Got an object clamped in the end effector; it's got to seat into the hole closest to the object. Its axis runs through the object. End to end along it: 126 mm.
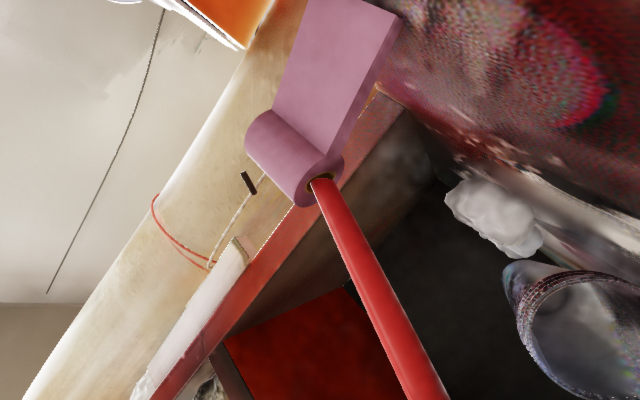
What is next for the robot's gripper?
Tilt the object's rear end 17° toward the top of the picture and 6° further from the camera, pivoting on its leading end. Move the object 3.6 mm further from the camera. Then push it straight in.

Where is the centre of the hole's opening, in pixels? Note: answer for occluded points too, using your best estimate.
(320, 182)

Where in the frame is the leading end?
(321, 181)

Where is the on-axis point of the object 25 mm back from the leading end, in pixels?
(343, 224)

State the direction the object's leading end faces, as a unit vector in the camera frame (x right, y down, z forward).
[-0.38, -0.79, 0.48]

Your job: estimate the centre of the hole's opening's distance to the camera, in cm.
13.0 cm

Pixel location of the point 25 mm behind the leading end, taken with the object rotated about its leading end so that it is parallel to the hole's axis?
(357, 215)

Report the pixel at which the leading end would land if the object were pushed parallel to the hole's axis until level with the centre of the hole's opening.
(318, 179)
